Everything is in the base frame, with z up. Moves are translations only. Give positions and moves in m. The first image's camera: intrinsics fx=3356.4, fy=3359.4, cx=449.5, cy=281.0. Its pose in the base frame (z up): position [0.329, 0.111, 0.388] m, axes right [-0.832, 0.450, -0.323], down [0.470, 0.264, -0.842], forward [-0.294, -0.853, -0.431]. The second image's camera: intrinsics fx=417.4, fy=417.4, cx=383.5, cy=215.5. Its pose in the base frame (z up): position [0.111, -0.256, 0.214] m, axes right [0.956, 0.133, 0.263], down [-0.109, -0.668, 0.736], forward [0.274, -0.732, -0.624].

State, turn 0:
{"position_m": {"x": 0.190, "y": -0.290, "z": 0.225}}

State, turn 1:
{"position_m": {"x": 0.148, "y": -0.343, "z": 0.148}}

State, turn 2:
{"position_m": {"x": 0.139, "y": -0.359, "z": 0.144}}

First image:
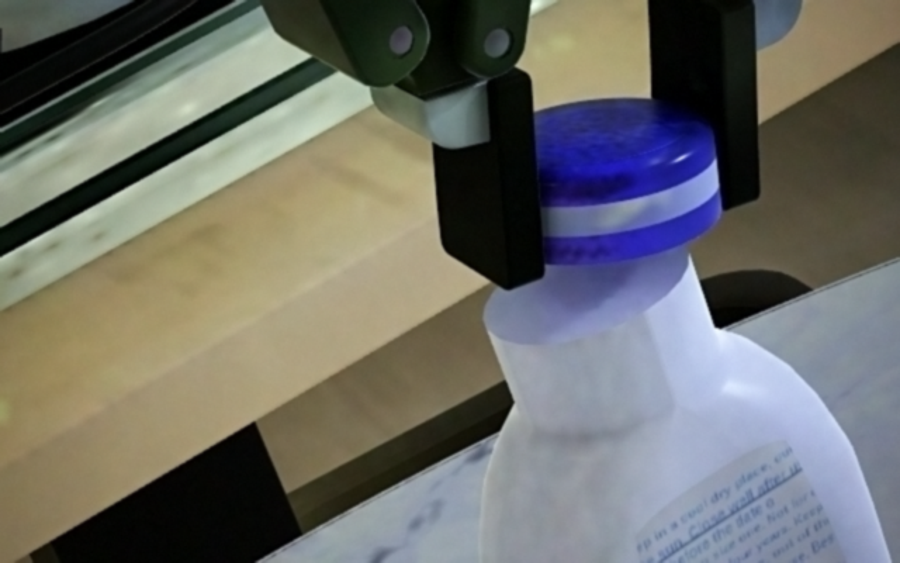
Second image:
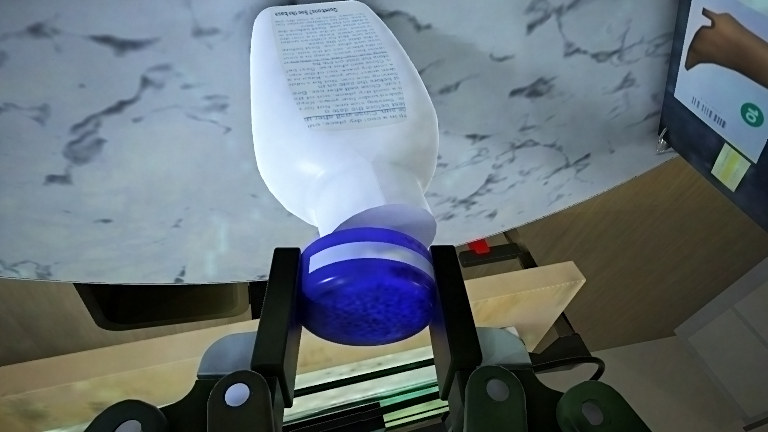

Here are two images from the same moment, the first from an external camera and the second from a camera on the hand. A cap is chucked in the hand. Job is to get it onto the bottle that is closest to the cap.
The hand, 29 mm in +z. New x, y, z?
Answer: {"x": 0.139, "y": -0.359, "z": 0.173}
